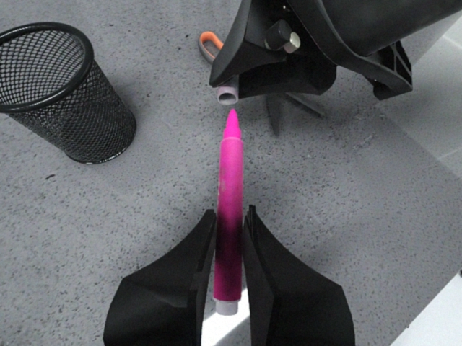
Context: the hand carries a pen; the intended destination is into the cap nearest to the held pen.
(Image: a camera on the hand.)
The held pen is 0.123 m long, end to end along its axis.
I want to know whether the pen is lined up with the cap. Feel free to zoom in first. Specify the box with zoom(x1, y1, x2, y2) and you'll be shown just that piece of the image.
zoom(190, 60, 290, 160)
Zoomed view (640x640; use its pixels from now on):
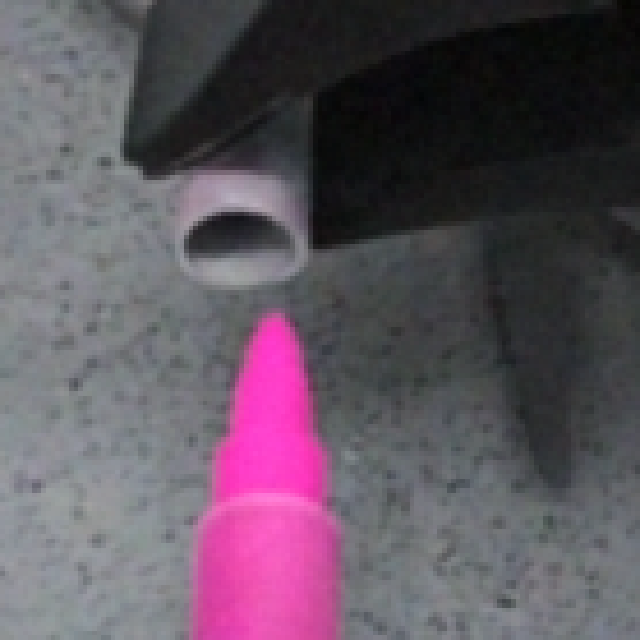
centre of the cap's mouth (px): x=239, y=248
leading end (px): x=275, y=317
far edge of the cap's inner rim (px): x=239, y=284
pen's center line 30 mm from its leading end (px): x=267, y=570
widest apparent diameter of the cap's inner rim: 111 px
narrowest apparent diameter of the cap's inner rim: 73 px
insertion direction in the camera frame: [0.03, -0.94, 0.33]

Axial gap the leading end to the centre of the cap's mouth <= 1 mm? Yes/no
no
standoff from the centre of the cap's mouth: 9.5 mm
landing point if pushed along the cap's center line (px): x=277, y=245
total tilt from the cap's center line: 1 degree
